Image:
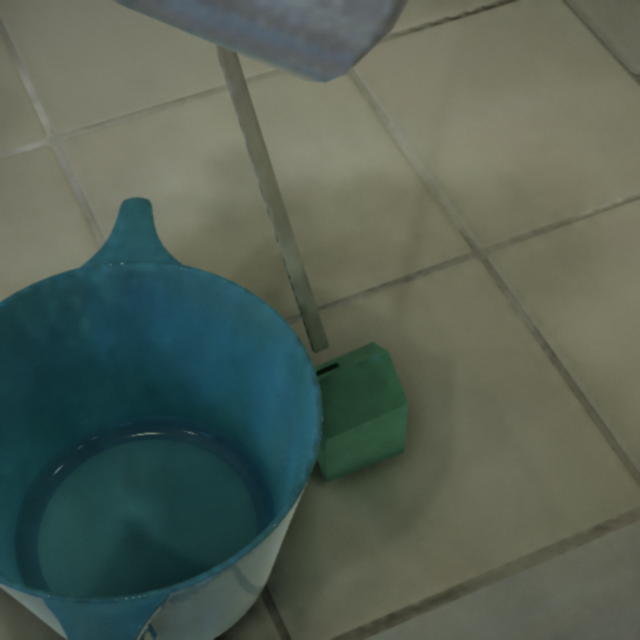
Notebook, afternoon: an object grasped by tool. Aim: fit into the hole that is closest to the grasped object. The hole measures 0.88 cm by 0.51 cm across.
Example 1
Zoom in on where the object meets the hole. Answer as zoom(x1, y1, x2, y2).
zoom(220, 210, 400, 390)
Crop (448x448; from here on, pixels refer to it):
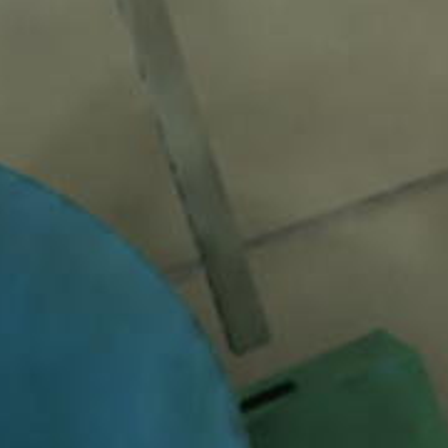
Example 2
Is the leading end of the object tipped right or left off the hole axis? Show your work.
Leading end at (252, 348)
30 mm back along its center line: (176, 102)
If it were straight, that would be at (156, 100)
The difference has a component of 17.9 px right
At about 9.18 px/mm, that's 17.9 / 9.18 = 1.9 mm
Its tail end leans asin(1.9 / 30) = 4° that way, so its leading end points left
Answer: Left
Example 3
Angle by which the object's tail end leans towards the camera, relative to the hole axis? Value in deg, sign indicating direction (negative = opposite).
7
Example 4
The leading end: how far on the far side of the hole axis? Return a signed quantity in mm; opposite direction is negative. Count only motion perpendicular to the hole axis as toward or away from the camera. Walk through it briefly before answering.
Leading end at (252, 348), hole at (261, 398)
Gap along the axis ≈ 5.4 mm
Pushed straight in, it lands at (269, 392)
Its miss has a component of 3.0 px farther from the camera
Scale that way ≈ 2.32 px/mm
Offset = 3.0 / 2.32 = 1.3 mm
Answer: 1.3
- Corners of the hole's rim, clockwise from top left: (220, 410), (291, 379), (302, 387), (230, 418)
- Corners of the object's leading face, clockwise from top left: (231, 355), (269, 338), (274, 341), (235, 358)
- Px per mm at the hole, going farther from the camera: 2.3
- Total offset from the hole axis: 1.8 mm
